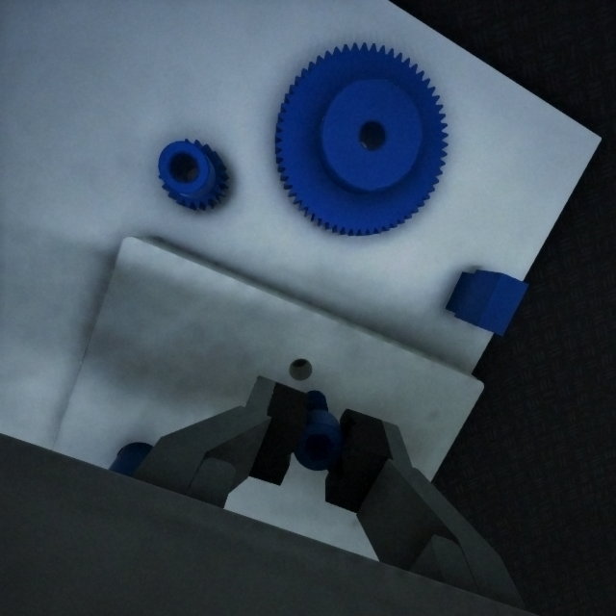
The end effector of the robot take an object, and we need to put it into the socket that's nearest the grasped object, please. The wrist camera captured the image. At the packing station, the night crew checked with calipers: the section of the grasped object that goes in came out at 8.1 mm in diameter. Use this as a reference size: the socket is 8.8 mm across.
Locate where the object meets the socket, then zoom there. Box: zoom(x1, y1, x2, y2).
zoom(220, 330, 390, 500)
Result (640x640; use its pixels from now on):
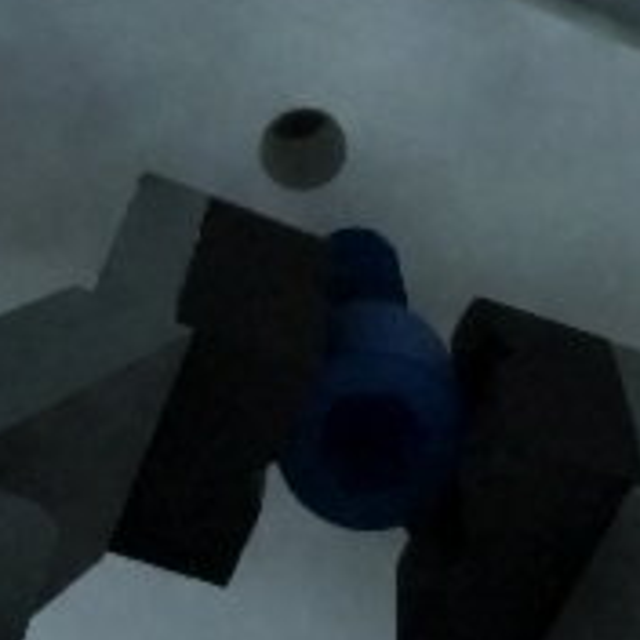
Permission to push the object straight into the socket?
No. Swing the object's back end 3° right and 7° away from the camera, pivoting on its leading end. Shift the object 2.1 mm left and 3.6 mm toward the camera. Then guide it straight in.
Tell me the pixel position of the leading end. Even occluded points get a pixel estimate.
(353, 268)
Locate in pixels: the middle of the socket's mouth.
(303, 150)
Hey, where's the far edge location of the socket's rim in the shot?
(312, 189)
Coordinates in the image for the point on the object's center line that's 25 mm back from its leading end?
(369, 420)
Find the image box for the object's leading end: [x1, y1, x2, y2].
[307, 224, 399, 313]
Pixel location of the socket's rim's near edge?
(294, 110)
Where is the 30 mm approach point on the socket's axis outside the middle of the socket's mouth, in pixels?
(335, 303)
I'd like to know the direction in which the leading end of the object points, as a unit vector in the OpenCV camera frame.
[-0.02, -0.11, 0.99]
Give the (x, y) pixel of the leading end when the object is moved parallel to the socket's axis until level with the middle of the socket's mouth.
(330, 177)
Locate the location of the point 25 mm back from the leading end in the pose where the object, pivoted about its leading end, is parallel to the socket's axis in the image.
(399, 453)
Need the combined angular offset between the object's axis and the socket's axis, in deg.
7°
